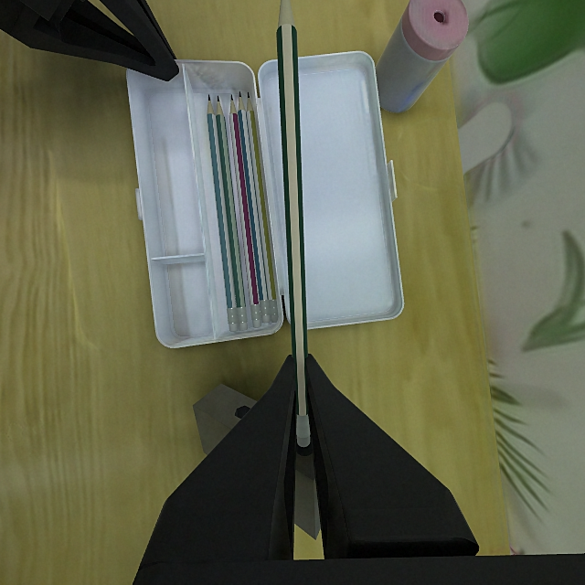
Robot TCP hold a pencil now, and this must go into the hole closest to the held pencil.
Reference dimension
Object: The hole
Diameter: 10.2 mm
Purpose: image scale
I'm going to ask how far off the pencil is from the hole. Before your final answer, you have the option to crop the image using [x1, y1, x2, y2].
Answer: [260, 380, 360, 480]
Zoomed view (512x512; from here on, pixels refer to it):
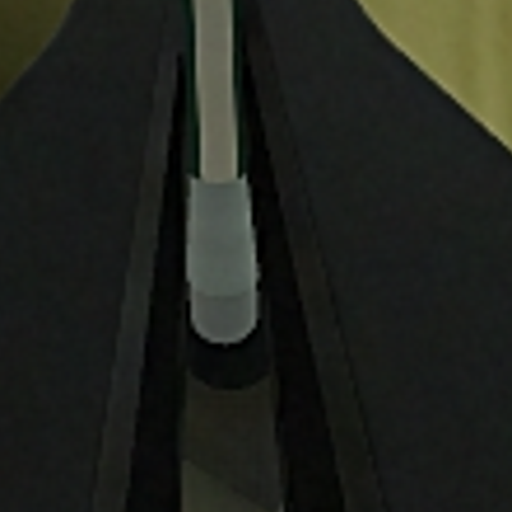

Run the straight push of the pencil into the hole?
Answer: No. Tilt the pencil's rear end 7 deg toward the camera, pivoting on its leading end. Then slide it straight in.
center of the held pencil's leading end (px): (224, 319)
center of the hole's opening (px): (229, 338)
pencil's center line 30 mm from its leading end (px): (213, 46)
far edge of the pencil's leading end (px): (223, 292)
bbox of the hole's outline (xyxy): [177, 291, 281, 390]
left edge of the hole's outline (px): (177, 340)
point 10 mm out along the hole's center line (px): (225, 261)
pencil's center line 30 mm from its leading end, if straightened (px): (211, 71)
